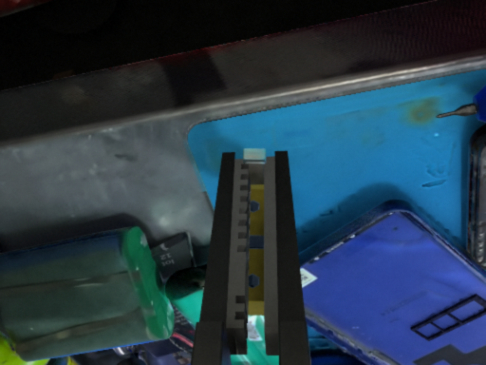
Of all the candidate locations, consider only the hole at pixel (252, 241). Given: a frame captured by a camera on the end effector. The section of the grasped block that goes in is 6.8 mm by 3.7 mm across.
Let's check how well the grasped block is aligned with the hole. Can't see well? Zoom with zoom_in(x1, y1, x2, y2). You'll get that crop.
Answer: zoom_in(160, 140, 320, 300)
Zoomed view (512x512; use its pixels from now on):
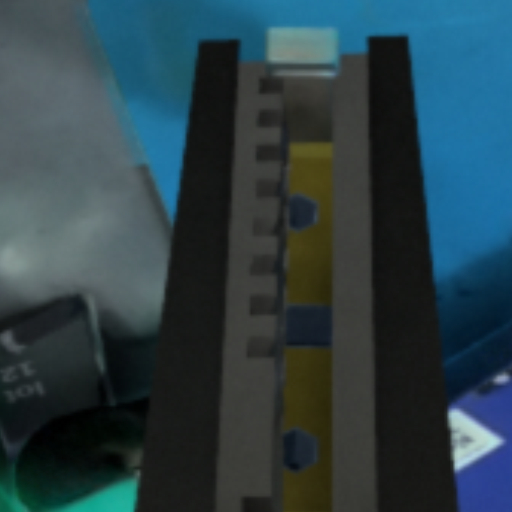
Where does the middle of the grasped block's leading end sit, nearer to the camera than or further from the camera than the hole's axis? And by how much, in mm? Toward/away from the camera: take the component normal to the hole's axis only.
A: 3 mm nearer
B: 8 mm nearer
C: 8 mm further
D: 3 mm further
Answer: C
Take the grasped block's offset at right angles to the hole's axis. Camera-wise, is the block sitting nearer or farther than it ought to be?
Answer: farther
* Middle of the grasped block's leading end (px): (307, 129)
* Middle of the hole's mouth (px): (296, 325)
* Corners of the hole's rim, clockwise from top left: (259, 305), (334, 307), (334, 346), (258, 344)
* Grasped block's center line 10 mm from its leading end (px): (310, 63)
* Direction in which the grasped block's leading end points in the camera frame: [0.00, 0.57, 0.82]
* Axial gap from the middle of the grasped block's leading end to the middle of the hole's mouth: 22 mm
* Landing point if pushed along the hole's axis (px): (300, 253)
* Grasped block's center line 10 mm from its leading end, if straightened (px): (311, 63)
